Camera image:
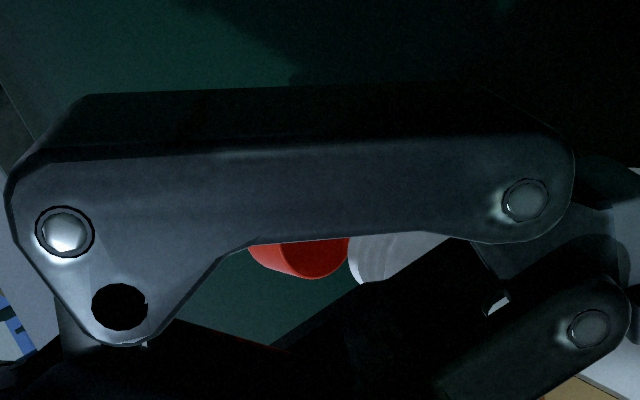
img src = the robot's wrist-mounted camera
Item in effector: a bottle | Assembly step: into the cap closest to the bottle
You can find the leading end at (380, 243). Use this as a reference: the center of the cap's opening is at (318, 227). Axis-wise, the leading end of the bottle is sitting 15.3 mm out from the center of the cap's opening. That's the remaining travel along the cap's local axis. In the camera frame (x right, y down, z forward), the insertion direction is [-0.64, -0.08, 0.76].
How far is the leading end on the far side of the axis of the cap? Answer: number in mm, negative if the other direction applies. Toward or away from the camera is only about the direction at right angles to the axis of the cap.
9.3
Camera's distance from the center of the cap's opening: 19.0 cm
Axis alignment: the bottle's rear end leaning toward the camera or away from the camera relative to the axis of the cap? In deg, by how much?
Toward, 3.7 degrees
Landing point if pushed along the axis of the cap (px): (342, 236)
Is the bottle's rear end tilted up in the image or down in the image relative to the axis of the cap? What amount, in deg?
Down, 8.2 degrees
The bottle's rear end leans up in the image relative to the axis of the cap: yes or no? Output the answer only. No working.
No
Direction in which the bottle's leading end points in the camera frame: [-0.56, -0.21, 0.80]
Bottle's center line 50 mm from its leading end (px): (529, 306)
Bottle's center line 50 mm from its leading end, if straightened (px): (546, 274)
